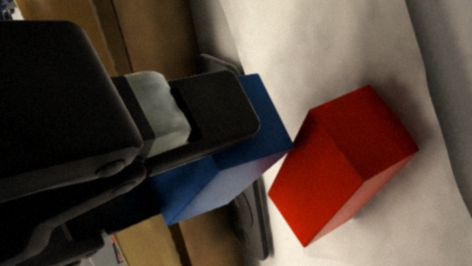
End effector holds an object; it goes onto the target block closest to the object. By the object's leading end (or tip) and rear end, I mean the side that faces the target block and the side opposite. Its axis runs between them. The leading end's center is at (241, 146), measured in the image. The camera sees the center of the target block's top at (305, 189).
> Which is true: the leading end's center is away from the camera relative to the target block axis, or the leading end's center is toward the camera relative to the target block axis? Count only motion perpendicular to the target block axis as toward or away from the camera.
away
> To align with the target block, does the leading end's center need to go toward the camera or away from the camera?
toward
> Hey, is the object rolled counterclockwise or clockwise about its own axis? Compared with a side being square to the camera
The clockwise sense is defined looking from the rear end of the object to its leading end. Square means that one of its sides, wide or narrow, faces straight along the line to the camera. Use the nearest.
counterclockwise
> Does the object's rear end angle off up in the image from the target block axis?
yes
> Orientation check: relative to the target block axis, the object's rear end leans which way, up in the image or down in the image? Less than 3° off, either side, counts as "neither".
up
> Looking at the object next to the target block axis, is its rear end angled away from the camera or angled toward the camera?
toward
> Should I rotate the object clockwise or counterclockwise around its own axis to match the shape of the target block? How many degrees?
11° counterclockwise
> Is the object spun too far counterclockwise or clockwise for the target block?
Clockwise
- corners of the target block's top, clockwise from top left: (308, 107), (365, 181), (303, 249), (265, 193)
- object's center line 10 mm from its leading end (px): (219, 153)
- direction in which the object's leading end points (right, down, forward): [0.77, -0.26, 0.58]
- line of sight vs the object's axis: 59°
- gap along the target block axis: 7.5 mm
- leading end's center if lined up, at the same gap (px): (288, 198)
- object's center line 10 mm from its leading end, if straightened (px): (218, 156)
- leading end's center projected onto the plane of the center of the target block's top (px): (257, 139)
